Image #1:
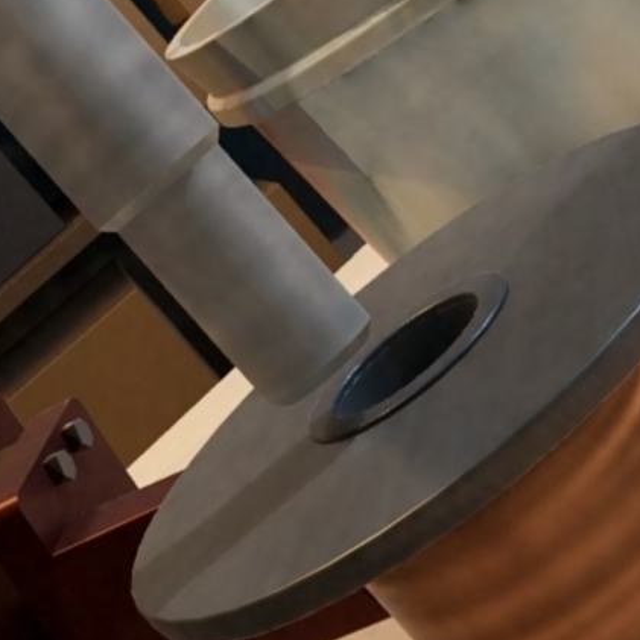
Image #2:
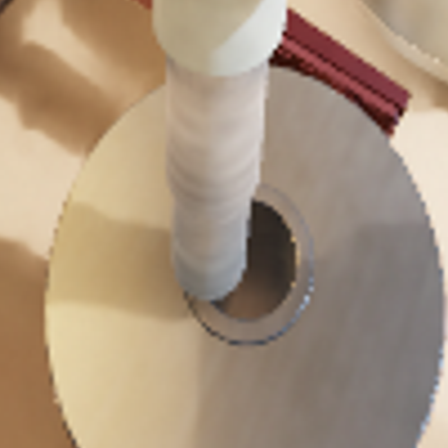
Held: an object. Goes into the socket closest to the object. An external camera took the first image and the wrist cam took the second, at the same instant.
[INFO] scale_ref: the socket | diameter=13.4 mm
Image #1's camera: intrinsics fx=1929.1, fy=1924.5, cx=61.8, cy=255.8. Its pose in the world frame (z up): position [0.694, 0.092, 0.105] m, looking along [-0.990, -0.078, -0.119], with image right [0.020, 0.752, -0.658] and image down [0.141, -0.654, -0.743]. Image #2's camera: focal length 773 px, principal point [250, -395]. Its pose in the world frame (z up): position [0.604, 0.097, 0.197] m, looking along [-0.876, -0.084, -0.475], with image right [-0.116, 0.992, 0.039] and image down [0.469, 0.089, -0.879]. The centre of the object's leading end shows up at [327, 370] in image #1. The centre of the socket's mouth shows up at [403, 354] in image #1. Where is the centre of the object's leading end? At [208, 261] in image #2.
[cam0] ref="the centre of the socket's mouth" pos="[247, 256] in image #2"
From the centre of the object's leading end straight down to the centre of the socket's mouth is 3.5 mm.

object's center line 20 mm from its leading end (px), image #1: [149, 167]
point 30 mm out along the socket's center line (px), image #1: [143, 53]
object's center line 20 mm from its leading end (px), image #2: [212, 162]
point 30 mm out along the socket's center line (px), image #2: [255, 138]
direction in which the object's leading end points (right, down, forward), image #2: [-0.05, 0.93, 0.36]
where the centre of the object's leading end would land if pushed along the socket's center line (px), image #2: [208, 273]
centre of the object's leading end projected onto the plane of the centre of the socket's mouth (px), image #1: [358, 405]

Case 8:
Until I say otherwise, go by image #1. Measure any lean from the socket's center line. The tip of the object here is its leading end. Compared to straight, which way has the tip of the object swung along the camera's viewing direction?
Toward the camera

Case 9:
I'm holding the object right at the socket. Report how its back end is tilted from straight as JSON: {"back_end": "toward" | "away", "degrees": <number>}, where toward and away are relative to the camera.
{"back_end": "away", "degrees": 7}

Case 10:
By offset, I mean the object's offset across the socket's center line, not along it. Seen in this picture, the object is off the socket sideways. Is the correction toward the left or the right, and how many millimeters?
Toward the right, 5 mm

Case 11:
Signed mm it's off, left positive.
5 mm

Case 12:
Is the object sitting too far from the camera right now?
No

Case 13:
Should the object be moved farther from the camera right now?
Yes

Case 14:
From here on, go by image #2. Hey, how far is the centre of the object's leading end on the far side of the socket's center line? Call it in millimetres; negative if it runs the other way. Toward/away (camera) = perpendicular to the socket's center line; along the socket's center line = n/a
-2

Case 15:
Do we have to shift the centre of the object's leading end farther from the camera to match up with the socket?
yes
